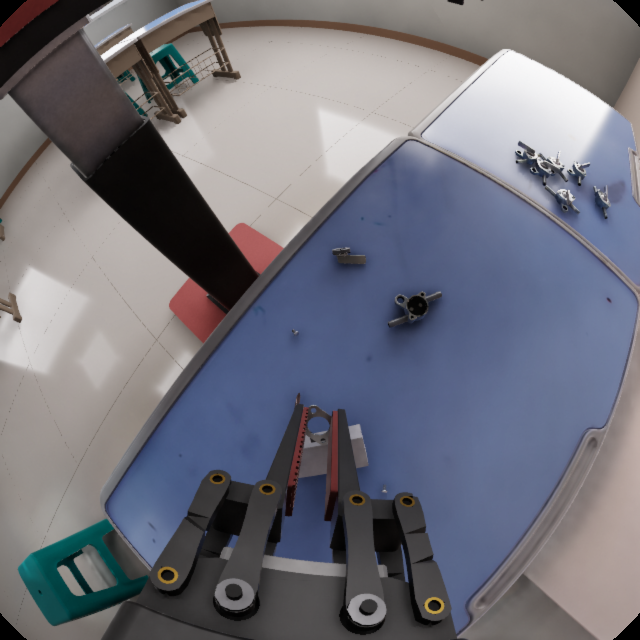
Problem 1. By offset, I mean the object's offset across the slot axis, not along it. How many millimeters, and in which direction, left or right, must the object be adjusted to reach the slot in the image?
3.4 mm, right
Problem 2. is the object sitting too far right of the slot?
no
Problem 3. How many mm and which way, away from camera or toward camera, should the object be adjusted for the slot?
10.4 mm away from the camera.
